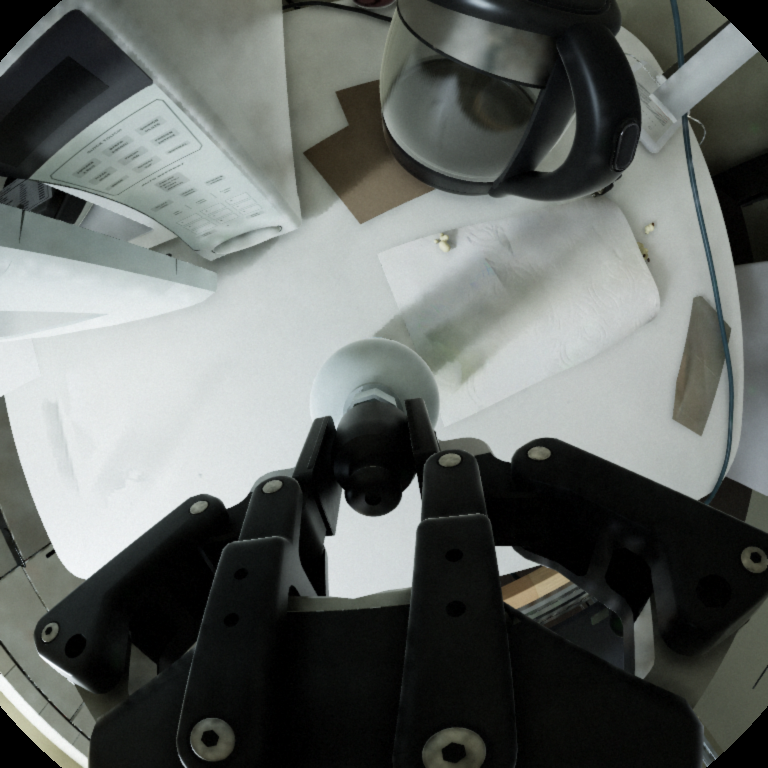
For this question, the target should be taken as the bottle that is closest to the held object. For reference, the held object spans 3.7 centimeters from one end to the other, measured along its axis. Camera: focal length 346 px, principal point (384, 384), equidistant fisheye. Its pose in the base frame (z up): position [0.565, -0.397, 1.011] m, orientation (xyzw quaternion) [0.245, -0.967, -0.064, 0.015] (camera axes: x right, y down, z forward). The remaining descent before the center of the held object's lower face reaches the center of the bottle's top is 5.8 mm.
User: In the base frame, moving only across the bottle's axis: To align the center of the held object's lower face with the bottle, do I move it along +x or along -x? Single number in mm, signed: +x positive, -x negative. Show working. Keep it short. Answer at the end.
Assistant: Move right ≈ -1.5 mm, along [-0.88, -0.48, 0.00]
Move down in the image ≈ -2.8 mm, along [-0.48, 0.88, 0.00]
x: -1.5 × -0.88 + -2.8 × -0.48 = 2.7 mm
Answer: 2.7
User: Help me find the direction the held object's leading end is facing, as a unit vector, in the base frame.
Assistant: [0.10, -0.17, -0.98]
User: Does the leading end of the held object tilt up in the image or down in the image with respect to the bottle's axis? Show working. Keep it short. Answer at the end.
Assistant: Leading end at (375, 435)
30 mm back along its center line: (373, 484)
If it were straight, that would be at (372, 465)
The difference has a component of 19.5 px down in the image
At about 3.29 px/mm, that's 19.5 / 3.29 = 5.9 mm
Its rear end leans asin(5.9 / 30) = 11° that way, so its leading end points up in the image
Answer: Up
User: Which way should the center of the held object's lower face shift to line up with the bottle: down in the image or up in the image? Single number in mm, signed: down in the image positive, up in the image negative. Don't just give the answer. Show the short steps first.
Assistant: Leading end at (375, 435), bottle at (371, 424)
Gap along the axis ≈ 5.8 mm
Pushed straight on, it lands at (375, 431)
Its miss has a component of 7.3 px down in the image
Scale that way ≈ 2.59 px/mm
Offset = 7.3 / 2.59 = 2.8 mm
Answer: -2.8
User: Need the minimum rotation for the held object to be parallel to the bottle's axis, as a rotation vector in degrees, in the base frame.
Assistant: [10, 6, 0]
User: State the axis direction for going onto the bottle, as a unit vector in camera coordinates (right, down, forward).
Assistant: [0.00, -0.13, 0.99]
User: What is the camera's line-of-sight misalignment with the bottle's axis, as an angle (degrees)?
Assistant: 14
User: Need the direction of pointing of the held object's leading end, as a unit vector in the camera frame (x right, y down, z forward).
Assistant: [-0.01, -0.32, 0.95]
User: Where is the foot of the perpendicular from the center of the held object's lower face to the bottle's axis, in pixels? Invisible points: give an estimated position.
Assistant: (371, 428)
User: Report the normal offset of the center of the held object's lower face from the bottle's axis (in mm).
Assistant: 3.2
